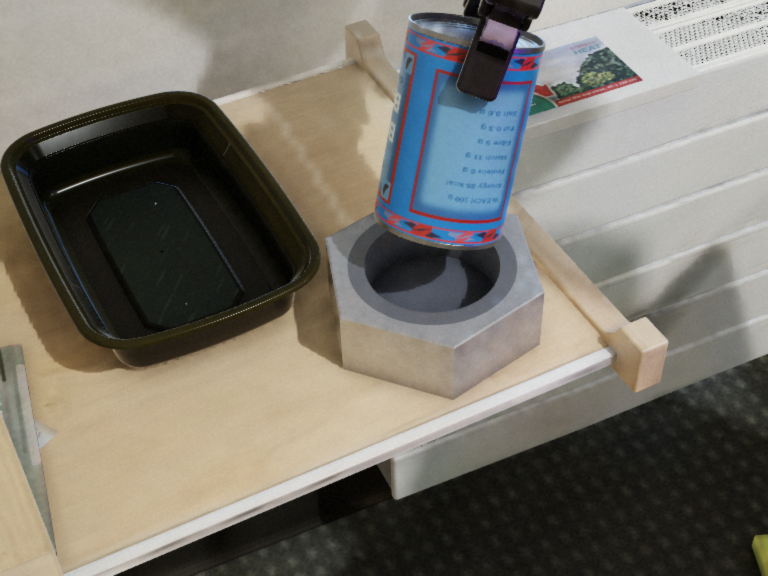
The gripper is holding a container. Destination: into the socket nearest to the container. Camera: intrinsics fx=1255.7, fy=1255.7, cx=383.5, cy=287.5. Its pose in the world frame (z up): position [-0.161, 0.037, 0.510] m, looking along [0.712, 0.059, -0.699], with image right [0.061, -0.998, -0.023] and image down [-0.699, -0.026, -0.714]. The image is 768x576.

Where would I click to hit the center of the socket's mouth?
[432, 264]
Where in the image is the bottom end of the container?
[437, 225]
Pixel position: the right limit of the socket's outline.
[500, 264]
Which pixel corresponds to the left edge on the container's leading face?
[373, 214]
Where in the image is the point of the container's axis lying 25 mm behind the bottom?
[445, 184]
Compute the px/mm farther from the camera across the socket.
1.2
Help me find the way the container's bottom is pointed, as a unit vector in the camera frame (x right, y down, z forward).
[-0.17, 0.91, 0.37]
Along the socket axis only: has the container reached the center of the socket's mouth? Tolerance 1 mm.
no
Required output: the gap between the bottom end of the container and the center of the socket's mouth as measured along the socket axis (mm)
26
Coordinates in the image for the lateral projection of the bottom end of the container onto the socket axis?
[432, 230]
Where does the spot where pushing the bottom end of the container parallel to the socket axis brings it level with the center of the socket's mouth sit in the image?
[436, 259]
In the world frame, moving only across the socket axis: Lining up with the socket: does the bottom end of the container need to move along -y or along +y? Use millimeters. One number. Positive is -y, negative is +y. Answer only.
-3
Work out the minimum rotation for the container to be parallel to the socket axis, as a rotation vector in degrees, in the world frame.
[-10, -23, 0]
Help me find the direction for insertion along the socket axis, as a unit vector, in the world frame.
[0.00, 0.00, -1.00]
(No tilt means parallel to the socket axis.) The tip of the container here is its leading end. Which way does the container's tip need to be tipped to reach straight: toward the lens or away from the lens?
Away from the lens, by 23°.
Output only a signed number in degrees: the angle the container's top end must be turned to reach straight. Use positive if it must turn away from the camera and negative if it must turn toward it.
-23
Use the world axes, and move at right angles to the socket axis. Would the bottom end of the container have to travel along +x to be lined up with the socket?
no
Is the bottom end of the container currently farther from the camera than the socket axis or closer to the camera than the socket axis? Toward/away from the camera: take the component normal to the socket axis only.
farther
